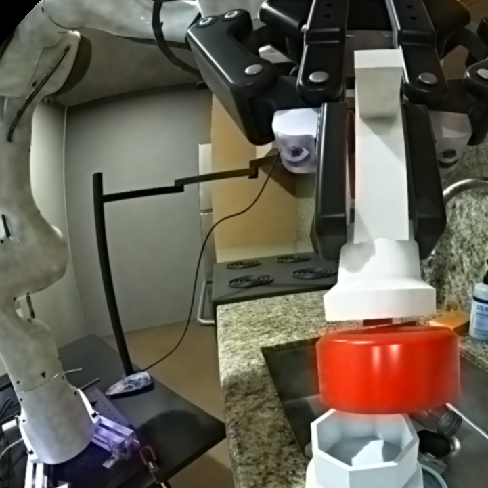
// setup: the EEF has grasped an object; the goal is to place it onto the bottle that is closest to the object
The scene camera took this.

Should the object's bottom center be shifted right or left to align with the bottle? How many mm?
Left, 6 mm
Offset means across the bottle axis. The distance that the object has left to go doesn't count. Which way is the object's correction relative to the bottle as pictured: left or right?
Left
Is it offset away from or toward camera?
Away
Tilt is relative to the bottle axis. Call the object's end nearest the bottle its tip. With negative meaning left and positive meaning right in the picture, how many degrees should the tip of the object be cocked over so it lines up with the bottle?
-4°
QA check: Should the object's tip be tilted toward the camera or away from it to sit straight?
The tip should be tilted 19° away from the camera.
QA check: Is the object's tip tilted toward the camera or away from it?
The tip is tilted 19° toward the camera.
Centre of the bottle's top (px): (363, 431)
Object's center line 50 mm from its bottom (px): (378, 186)
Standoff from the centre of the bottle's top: 10 mm
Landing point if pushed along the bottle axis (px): (388, 425)
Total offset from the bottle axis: 7 mm
